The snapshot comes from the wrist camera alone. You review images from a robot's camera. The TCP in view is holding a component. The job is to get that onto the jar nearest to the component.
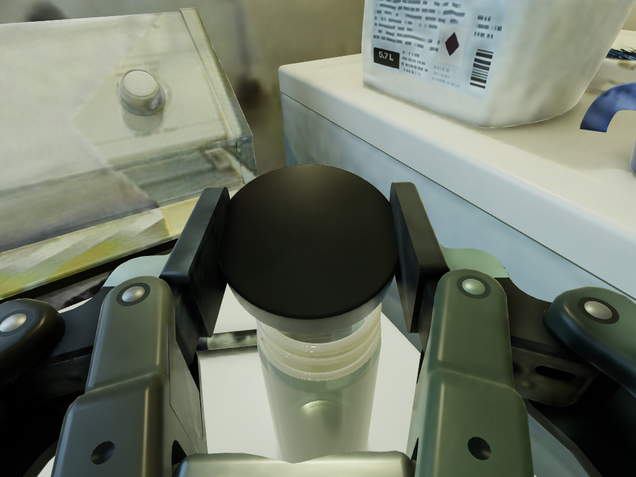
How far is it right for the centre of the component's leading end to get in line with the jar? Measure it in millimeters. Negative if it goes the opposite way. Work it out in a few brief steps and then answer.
Bottom at (309, 253), jar at (318, 297)
Gap along the axis ≈ 22.1 mm
Pushed straight on, it lands at (312, 303)
Its miss has a component of 5.8 px left
Scale that way ≈ 2.9 px/mm
Offset = 5.8 / 2.9 = 2.0 mm
Answer: 2.0
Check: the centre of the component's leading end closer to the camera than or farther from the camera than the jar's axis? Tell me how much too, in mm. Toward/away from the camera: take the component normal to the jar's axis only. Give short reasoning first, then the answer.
Bottom at (309, 253), jar at (318, 297)
Gap along the axis ≈ 22.1 mm
Pushed straight on, it lands at (312, 303)
Its miss has a component of 5.5 px closer to the camera
Scale that way ≈ 2.16 px/mm
Offset = 5.5 / 2.16 = 2.5 mm
Answer: 2.5 mm closer
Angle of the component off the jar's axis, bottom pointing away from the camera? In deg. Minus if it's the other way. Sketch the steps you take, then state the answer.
If it were straight, the component would be seen about 50° from end-on
It's seen about 30° from end-on
Its tail end leans 50 - 30 = 20° closer to the camera, so its bottom points farther from the camera
Answer: 20
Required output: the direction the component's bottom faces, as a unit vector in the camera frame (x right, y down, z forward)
[0.01, 0.54, 0.84]
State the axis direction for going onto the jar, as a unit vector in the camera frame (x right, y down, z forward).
[0.03, 0.79, 0.61]
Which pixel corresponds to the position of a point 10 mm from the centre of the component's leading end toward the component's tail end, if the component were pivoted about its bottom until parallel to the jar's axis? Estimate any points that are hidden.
(308, 227)
